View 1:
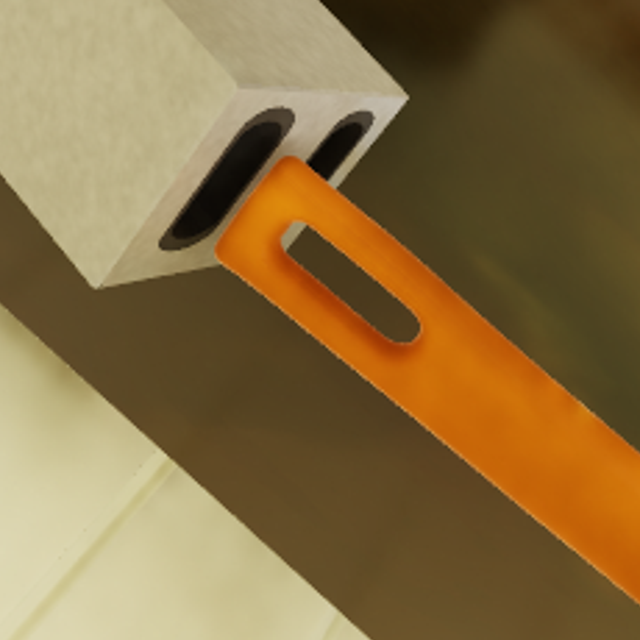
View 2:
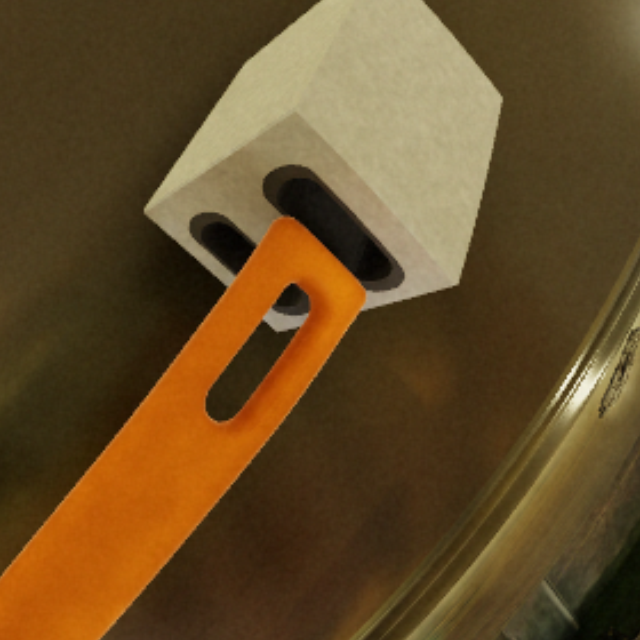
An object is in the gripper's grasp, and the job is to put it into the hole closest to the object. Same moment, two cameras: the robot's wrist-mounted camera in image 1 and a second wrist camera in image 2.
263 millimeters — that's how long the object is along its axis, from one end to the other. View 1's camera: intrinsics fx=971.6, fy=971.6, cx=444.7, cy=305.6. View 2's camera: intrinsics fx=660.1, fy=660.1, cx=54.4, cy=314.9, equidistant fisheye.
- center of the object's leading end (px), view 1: [246, 200]
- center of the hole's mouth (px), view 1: [227, 182]
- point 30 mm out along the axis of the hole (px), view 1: [353, 327]
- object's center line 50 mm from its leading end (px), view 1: [495, 411]
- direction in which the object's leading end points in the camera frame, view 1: [-0.76, -0.65, -0.09]
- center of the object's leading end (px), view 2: [328, 252]
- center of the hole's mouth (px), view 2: [335, 232]
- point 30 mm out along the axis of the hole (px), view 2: [263, 378]
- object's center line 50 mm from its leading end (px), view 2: [144, 504]
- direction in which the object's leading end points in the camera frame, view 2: [0.61, -0.79, 0.05]
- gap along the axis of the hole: 4.3 mm
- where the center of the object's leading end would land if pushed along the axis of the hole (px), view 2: [336, 233]
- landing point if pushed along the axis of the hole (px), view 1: [228, 180]
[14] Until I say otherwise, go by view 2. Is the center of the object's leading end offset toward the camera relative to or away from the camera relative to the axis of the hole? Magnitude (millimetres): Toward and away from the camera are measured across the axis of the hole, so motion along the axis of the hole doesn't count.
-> away, 0.1 mm
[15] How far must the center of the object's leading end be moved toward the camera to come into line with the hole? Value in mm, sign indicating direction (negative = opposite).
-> +0.1
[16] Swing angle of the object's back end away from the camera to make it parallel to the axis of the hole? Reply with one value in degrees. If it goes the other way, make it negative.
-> -15
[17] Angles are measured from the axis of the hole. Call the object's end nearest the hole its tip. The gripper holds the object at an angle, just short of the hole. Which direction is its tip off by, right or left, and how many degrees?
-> Right, 8 degrees
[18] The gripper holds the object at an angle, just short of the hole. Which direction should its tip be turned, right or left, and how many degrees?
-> Left, 8 degrees
